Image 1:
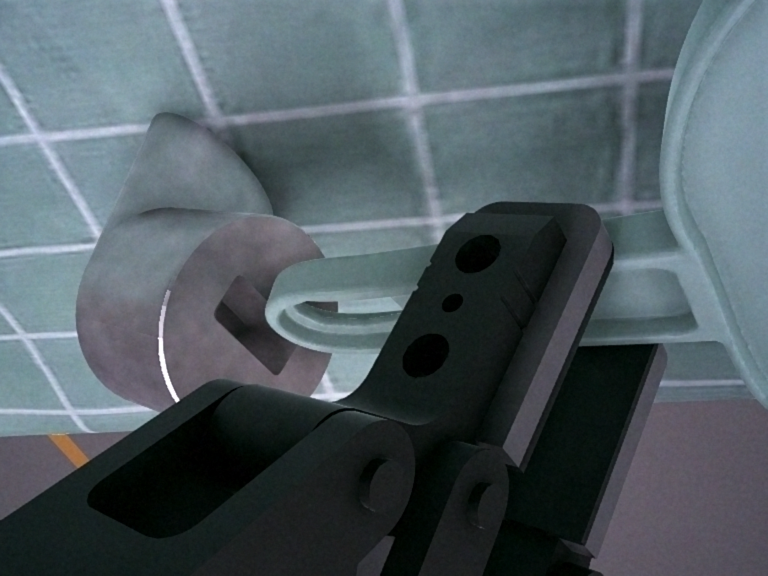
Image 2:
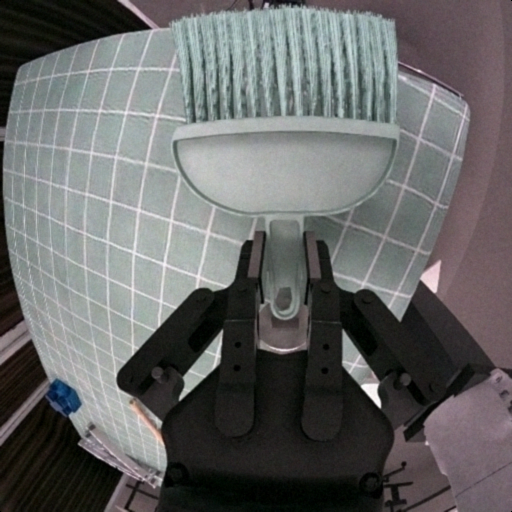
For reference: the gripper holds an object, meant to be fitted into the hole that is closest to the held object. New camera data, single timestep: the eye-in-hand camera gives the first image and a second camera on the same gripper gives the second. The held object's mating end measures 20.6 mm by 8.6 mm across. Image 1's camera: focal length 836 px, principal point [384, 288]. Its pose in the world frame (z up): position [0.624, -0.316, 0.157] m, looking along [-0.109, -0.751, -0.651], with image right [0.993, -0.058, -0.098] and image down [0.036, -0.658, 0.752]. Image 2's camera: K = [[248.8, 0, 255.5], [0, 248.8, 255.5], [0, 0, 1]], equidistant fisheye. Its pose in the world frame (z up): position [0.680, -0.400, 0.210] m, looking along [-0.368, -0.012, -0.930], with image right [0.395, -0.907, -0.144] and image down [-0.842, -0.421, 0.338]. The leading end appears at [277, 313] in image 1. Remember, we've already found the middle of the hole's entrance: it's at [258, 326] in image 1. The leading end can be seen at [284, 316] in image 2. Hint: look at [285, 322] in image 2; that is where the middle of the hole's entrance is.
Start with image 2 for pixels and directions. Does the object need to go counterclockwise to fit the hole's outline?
No
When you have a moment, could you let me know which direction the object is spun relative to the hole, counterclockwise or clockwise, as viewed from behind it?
Counterclockwise
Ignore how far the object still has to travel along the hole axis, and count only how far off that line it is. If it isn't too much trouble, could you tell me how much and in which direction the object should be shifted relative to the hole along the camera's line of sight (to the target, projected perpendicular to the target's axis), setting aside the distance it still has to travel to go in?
3.5 mm toward the camera
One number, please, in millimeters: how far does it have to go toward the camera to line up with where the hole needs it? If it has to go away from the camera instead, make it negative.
+3.5 mm
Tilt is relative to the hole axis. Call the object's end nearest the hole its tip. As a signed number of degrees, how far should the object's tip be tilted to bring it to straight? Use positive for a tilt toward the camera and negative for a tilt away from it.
-14°
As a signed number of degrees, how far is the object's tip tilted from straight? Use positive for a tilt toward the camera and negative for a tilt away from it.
+14°
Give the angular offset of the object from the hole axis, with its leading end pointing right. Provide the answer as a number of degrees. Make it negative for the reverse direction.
-1
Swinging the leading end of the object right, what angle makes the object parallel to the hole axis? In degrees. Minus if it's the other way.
1
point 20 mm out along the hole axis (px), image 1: [328, 341]
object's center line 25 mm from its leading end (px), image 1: [384, 302]
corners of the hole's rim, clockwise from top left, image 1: [239, 272], [302, 337], [276, 378], [210, 314]
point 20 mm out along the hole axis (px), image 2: [284, 308]
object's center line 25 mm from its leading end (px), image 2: [284, 290]
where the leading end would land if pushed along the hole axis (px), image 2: [284, 318]
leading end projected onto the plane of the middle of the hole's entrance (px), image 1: [266, 311]
